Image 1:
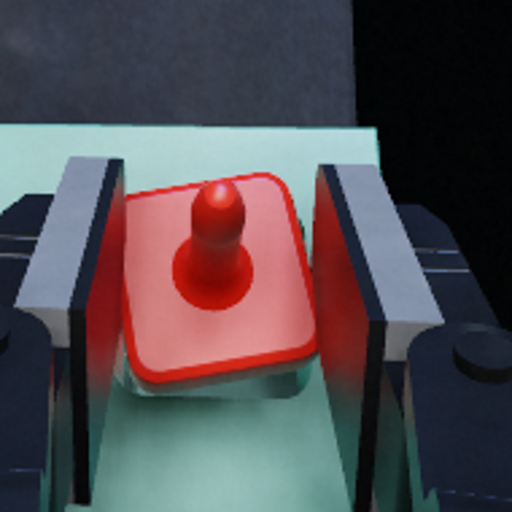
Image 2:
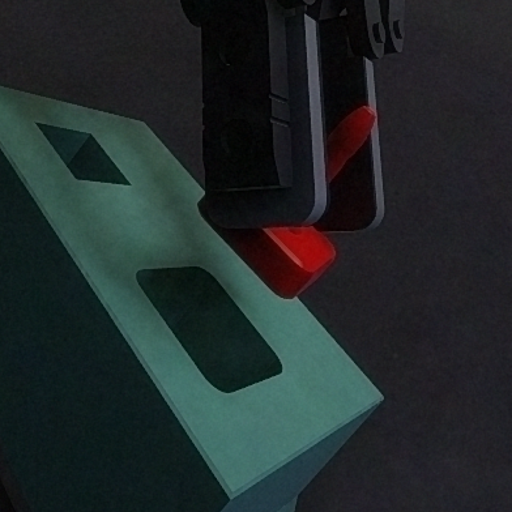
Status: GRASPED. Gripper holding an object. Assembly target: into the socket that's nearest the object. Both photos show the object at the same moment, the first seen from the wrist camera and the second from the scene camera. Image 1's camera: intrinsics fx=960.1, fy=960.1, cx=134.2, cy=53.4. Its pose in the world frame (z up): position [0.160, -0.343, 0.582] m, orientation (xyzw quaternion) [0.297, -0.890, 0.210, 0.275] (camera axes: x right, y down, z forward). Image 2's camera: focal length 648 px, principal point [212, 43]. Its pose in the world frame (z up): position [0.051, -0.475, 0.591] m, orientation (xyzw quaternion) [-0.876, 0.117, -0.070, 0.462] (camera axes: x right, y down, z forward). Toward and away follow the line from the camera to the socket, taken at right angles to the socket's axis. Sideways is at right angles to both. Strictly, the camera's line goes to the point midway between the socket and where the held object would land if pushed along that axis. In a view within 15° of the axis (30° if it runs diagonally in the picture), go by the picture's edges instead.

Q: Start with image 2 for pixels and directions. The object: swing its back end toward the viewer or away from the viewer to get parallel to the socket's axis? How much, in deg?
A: Away, 1 deg
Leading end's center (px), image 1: [210, 286]
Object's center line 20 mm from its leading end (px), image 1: [215, 241]
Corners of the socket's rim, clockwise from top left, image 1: [120, 203], [304, 206], [313, 400], [112, 394]
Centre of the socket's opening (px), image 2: [211, 321]
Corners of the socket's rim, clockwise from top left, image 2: [128, 270], [205, 265], [289, 370], [218, 397]
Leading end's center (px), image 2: [257, 244]
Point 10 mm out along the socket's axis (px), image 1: [213, 280]
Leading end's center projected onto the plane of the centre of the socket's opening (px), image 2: [203, 309]
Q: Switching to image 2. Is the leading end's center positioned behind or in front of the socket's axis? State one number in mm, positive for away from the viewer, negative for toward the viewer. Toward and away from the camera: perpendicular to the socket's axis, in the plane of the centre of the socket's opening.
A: +1
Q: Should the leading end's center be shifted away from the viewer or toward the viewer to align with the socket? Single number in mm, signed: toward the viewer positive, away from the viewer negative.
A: +1
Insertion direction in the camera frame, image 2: [-0.60, 0.79, 0.14]
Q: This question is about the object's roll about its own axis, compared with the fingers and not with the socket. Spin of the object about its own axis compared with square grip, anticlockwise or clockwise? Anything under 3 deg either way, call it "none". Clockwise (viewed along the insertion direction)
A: Anticlockwise
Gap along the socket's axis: 18 mm
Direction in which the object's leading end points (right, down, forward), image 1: [0.04, 0.48, 0.88]
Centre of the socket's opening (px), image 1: [211, 296]
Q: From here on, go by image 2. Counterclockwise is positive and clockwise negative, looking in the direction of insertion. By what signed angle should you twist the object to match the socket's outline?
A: -11°
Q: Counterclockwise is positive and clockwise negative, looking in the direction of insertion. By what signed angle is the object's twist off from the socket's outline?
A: +11°
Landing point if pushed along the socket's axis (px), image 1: [208, 316]
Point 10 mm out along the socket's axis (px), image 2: [240, 286]
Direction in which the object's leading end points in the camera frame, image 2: [-0.61, 0.78, 0.16]
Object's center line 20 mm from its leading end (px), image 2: [318, 171]
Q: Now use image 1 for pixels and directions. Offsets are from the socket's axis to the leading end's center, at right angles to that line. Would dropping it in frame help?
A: No
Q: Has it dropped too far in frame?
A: Yes
